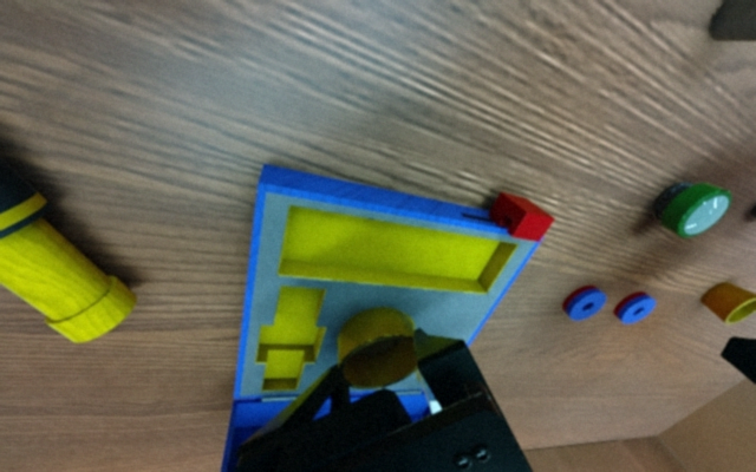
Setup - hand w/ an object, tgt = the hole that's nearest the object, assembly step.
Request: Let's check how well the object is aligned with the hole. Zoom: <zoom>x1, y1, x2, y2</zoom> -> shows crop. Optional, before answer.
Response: <zoom>330, 230, 500, 400</zoom>
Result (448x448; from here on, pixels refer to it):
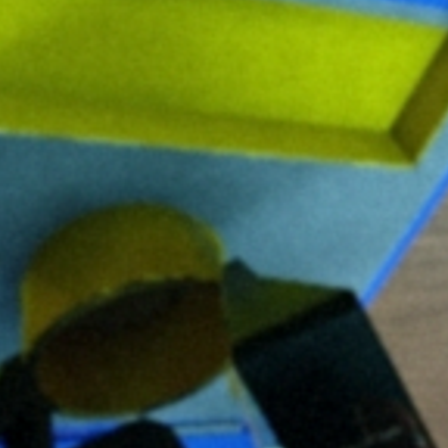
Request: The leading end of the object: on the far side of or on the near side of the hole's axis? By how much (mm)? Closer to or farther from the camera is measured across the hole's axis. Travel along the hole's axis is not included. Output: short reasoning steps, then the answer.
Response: Leading end at [117, 266], hole at [125, 283]
Gap along the axis ≈ 3.1 mm
Pushed straight in, it lands at [115, 256]
Its miss has a component of 28.6 px to the near side
Scale that way ≈ 2.27 px/mm
Offset = 28.6 / 2.27 = 12.6 mm
Answer: 12.6 mm to the near side
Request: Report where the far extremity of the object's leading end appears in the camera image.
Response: [130, 317]
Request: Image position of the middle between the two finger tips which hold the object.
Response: [134, 327]
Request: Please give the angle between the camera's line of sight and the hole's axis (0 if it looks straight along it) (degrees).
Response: 54
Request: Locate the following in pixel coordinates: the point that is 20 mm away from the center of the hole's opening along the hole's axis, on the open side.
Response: [141, 347]
